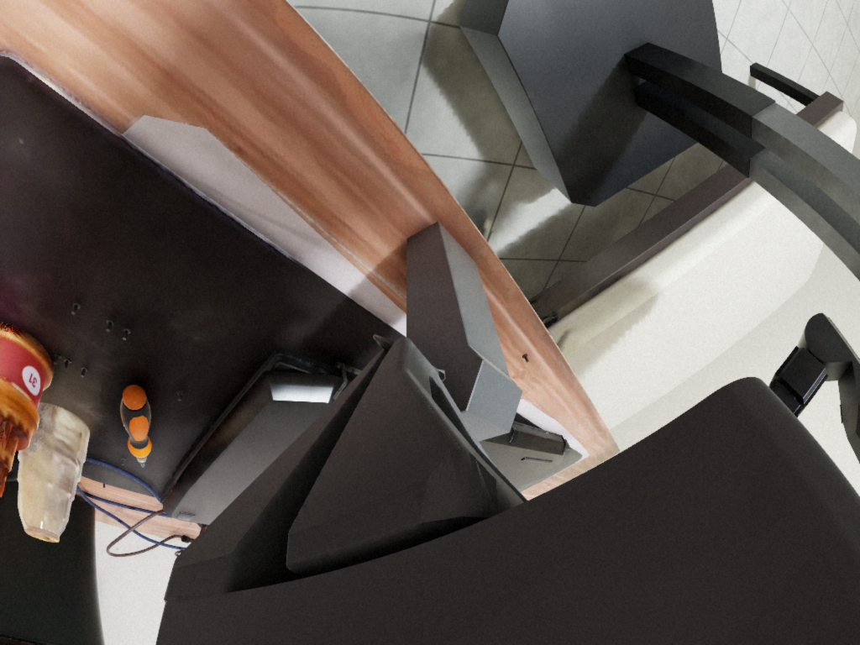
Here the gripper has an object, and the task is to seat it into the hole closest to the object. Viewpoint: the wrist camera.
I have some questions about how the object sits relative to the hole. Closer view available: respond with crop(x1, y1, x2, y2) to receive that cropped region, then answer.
crop(350, 310, 480, 440)
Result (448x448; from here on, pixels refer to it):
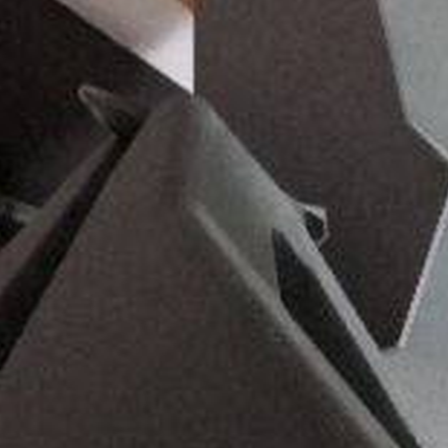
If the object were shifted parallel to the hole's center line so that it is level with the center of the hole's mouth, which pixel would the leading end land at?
[320, 243]
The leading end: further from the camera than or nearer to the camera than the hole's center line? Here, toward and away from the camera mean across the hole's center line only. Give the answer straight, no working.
nearer
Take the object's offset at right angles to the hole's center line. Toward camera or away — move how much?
2 mm away from the camera.
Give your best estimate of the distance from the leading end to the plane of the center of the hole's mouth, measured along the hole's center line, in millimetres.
6
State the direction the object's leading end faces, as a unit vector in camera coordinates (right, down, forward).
[0.54, 0.45, 0.71]
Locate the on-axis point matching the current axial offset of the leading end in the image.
[268, 209]
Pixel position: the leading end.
[285, 223]
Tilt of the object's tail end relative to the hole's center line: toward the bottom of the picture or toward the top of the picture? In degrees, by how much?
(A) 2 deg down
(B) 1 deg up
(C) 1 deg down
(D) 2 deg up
D
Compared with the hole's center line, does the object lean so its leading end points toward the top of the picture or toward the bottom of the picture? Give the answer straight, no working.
down
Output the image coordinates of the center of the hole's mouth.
[303, 230]
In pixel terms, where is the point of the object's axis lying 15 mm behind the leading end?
[185, 158]
